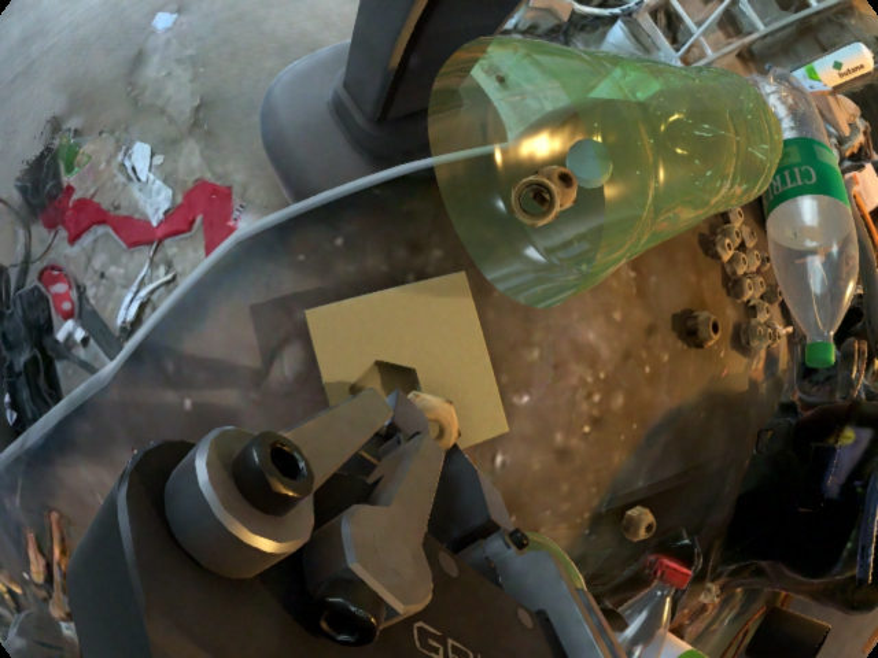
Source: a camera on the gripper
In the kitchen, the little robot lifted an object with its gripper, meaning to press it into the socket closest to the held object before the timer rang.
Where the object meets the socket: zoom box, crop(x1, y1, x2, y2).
crop(260, 330, 510, 580)
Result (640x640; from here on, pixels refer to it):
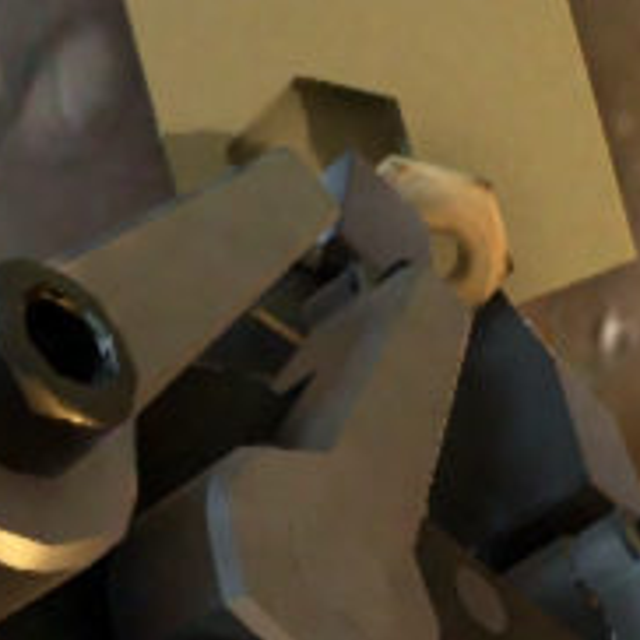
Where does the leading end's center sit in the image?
(413, 238)
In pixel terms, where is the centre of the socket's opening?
(325, 172)
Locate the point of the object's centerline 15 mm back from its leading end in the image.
(432, 259)
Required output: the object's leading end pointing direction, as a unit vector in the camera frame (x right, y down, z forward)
[-0.22, 0.04, 0.97]
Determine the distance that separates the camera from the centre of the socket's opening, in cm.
15.6 cm
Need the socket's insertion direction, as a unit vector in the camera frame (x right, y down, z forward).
[-0.26, 0.09, 0.96]
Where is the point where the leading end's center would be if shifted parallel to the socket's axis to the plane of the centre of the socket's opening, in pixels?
(402, 229)
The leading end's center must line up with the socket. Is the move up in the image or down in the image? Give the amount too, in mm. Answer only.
up, 9.8 mm
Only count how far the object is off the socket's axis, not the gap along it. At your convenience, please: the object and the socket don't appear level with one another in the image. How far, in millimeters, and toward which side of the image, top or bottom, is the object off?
Toward the bottom, 9.8 mm
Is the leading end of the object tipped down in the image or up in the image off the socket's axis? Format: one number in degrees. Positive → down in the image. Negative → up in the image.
-2.7
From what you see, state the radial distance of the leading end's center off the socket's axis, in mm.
16.1 mm
